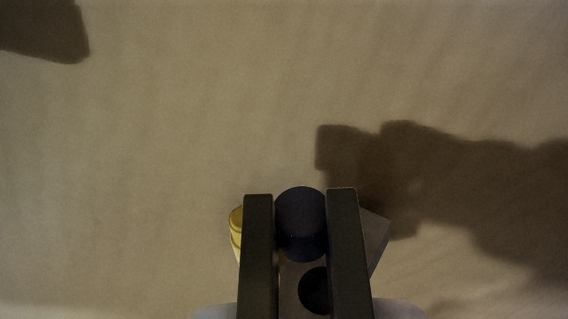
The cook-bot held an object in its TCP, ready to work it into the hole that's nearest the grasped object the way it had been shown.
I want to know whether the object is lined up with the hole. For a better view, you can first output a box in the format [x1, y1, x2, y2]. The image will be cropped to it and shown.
[230, 149, 400, 319]
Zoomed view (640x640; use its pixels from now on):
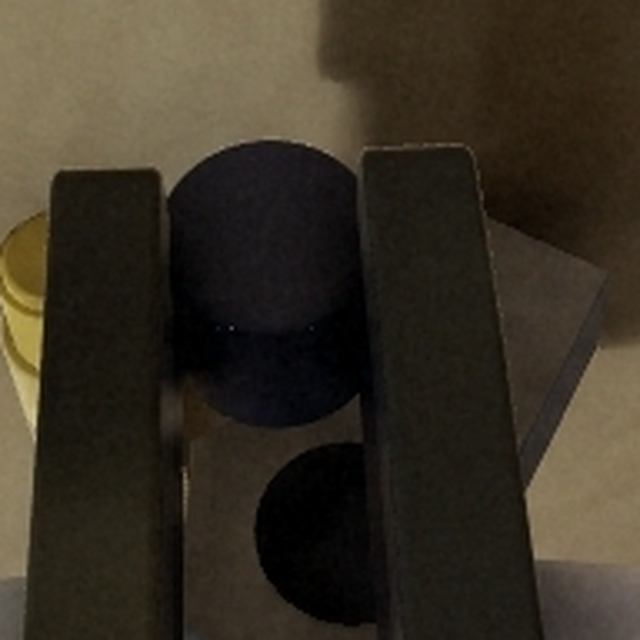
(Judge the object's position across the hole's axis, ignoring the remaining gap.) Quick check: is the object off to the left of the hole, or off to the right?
It's off to the left.
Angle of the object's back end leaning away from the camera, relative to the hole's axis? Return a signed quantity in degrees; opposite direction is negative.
-5
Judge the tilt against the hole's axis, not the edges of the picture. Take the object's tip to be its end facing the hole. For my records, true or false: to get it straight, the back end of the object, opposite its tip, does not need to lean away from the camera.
False
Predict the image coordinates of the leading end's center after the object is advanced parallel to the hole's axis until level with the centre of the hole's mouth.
x=292, y=499
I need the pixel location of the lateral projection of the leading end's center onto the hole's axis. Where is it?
x=344, y=362
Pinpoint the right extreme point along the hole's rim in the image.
x=446, y=525
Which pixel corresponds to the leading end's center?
x=276, y=330
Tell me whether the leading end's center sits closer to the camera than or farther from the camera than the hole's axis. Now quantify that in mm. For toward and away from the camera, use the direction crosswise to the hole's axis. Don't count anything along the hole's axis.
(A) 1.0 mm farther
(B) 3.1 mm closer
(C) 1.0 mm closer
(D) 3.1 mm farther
D
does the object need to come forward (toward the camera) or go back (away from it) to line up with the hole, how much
forward, 3.1 mm
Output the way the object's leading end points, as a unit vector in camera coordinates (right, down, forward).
[0.08, 0.61, 0.79]
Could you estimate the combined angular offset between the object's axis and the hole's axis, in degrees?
5°
